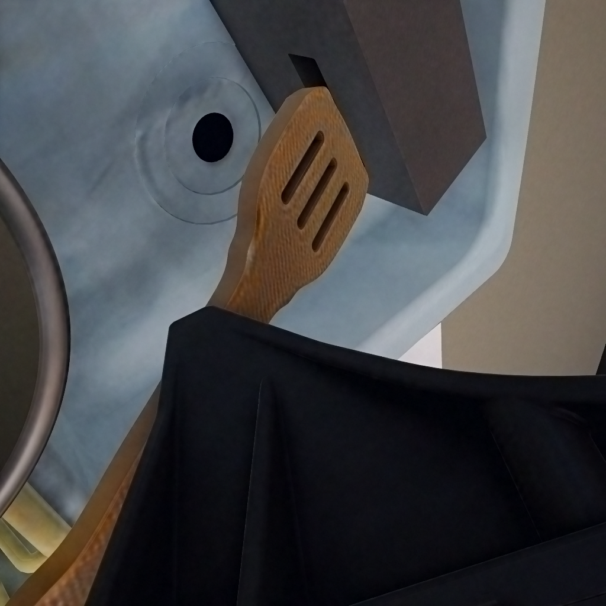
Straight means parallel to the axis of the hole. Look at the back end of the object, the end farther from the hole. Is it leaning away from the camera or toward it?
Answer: Toward it

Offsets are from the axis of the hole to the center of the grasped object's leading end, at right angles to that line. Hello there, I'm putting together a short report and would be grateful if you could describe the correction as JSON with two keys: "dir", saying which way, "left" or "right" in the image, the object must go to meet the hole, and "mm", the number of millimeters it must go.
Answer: {"dir": "left", "mm": 7.0}

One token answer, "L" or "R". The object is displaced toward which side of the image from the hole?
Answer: R

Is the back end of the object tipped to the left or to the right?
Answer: right

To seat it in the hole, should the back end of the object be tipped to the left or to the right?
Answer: left

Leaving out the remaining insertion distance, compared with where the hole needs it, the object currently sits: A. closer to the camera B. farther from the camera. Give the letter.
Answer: A

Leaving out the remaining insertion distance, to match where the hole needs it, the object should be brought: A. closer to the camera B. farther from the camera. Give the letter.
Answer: B

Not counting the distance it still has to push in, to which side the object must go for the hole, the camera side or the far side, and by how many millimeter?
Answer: To the far side, 22.7 mm.

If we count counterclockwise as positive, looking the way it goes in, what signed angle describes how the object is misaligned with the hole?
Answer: 4°
